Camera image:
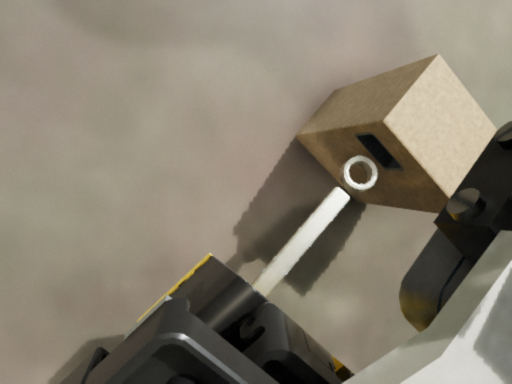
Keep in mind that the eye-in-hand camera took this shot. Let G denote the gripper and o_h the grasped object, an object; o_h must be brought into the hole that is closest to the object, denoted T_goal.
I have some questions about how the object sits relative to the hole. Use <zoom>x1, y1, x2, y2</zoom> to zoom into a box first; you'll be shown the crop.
<zoom>260, 80, 450, 270</zoom>
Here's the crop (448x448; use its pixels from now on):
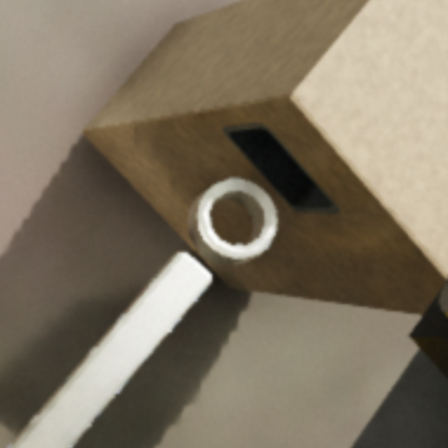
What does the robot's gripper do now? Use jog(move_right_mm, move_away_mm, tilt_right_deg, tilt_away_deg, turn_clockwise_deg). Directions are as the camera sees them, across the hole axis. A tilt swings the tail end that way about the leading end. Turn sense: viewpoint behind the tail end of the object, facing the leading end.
jog(0.6, -0.4, 1, -1, 20)
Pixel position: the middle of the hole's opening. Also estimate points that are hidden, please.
[280, 169]
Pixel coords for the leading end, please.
[257, 192]
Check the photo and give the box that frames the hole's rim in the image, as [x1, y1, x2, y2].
[225, 127, 336, 208]
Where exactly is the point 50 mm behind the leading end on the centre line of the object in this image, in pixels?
[78, 401]
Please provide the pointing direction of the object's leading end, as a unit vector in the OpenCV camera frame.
[0.66, -0.73, 0.16]
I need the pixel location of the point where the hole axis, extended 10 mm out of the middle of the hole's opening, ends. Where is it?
[247, 210]
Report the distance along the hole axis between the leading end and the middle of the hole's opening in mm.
5.9 mm
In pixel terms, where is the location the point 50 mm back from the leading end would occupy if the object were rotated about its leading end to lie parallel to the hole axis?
[83, 404]
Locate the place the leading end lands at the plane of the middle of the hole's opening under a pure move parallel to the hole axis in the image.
[277, 168]
